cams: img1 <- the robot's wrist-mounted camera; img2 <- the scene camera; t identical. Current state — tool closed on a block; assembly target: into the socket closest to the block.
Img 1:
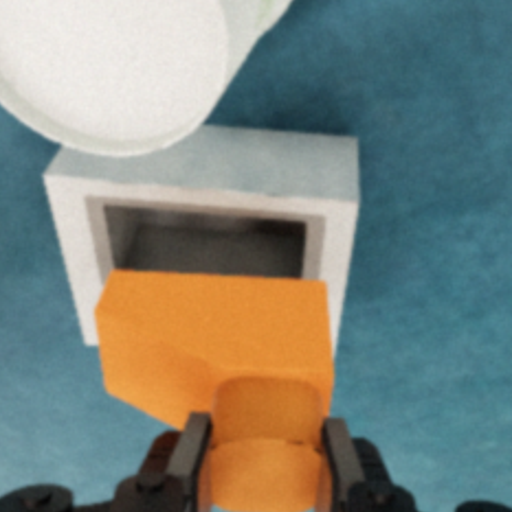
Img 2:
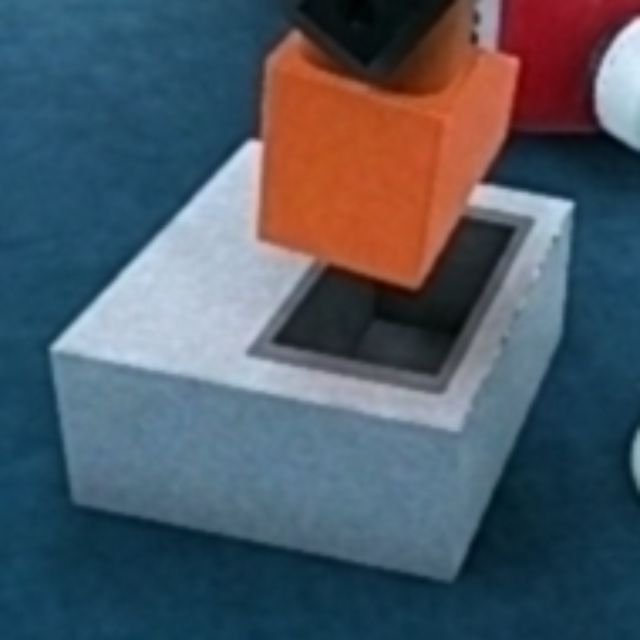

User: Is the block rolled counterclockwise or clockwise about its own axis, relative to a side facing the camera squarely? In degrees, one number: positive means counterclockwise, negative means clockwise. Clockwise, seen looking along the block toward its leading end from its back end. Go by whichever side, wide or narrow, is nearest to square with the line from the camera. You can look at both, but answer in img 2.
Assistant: -15

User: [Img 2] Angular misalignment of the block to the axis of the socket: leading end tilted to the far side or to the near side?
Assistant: far side

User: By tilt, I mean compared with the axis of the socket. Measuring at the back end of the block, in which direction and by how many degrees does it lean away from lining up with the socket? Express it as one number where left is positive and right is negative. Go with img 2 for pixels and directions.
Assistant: -6°

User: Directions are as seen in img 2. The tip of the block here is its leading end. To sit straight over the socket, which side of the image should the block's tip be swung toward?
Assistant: Right

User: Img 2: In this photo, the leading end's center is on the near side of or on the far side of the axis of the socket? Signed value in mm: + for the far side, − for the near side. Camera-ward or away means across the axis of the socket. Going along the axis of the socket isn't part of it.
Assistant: -8.1

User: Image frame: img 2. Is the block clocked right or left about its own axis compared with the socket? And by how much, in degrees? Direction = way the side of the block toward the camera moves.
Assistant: 0°

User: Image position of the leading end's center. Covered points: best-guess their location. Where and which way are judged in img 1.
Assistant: (218, 316)

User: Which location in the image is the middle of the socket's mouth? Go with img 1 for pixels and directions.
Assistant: (206, 253)

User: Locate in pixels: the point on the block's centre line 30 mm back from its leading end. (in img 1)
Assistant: (208, 388)

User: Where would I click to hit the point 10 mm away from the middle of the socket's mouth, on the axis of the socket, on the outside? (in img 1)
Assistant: (201, 273)

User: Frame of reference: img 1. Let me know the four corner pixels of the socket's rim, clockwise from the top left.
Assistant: (102, 204), (307, 221), (300, 298), (116, 281)

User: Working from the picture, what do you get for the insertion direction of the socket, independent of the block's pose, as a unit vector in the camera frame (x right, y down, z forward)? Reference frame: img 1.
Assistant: [0.08, -0.65, 0.75]

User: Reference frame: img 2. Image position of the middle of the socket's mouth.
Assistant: (403, 280)

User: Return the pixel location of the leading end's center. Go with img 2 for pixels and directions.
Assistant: (390, 183)

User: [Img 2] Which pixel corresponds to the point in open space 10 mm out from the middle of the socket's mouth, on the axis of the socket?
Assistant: (404, 240)

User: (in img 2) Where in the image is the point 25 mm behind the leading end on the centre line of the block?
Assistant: (404, 75)

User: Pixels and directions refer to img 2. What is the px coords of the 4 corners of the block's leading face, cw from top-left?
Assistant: (367, 91), (506, 135), (417, 291), (253, 240)

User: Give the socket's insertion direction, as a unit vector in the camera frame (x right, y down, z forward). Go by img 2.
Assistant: [-0.13, 0.79, 0.60]

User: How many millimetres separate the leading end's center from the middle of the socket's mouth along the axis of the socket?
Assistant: 27.9 mm

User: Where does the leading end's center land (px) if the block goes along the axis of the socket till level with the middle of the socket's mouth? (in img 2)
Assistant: (388, 299)

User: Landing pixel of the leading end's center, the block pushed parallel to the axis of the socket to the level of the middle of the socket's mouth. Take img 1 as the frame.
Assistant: (231, 257)
